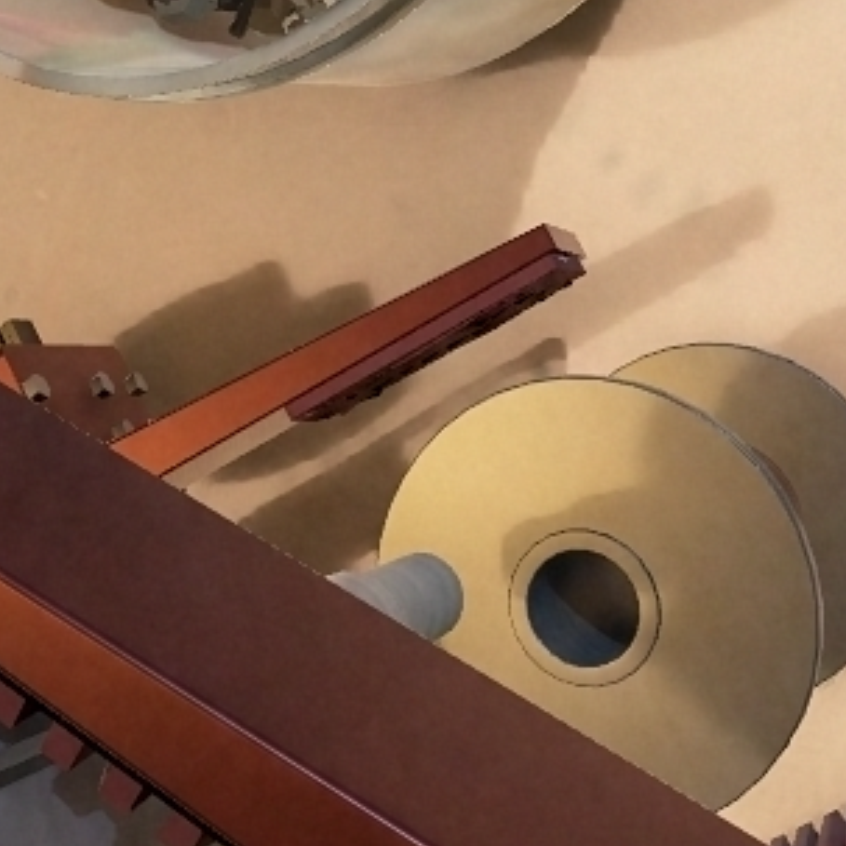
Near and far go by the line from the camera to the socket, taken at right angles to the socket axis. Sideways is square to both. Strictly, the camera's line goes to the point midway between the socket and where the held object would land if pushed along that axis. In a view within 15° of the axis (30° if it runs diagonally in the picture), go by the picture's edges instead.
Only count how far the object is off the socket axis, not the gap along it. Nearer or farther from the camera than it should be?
farther
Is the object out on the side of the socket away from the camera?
Yes
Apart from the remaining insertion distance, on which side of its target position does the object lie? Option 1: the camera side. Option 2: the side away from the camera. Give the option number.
2
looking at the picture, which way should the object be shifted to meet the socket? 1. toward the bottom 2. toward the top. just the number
1
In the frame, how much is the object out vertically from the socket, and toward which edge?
10.1 mm, toward the top edge
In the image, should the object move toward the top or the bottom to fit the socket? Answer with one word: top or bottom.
bottom
